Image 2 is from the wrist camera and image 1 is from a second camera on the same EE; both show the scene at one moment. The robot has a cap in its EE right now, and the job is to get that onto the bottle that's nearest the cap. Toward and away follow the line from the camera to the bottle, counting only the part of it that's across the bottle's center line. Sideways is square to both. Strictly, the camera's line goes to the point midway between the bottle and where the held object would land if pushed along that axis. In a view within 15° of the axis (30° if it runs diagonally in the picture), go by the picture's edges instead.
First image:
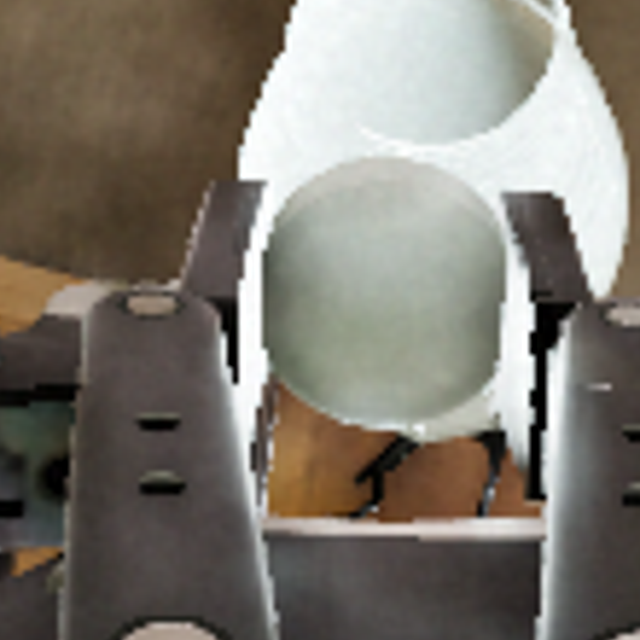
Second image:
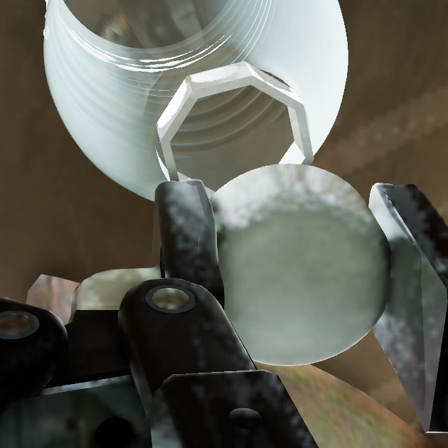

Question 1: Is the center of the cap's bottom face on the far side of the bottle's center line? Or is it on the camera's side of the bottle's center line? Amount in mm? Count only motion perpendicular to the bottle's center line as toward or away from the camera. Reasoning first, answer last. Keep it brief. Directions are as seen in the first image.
The first image: leading end at (386, 275), bottle at (438, 358)
The second image: leading end at (281, 249), bottle at (237, 150)
Let g be the gap along the axis, d the offset away from the first image's camera, and s the offset to the right in the first image
s ≈ -6.0 mm
In the first image it looks -10.0 mm out along the axis: 0.43 g + 0.9 d + 0.03 s = -10.0
In the second image it looks 17.0 mm out along the axis: 0.37 g - 0.86 d - 0.35 s = 17.0
Solving: g = 7.1 mm, d = -14.3 mm
Answer: camera's side, 14.3 mm
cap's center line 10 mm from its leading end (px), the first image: (386, 307)
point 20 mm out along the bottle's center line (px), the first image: (442, 434)
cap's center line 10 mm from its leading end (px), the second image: (293, 279)
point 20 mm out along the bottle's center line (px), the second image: (258, 199)
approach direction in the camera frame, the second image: [0.00, -0.38, 0.93]
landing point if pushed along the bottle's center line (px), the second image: (273, 230)
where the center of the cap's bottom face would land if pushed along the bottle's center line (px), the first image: (387, 252)
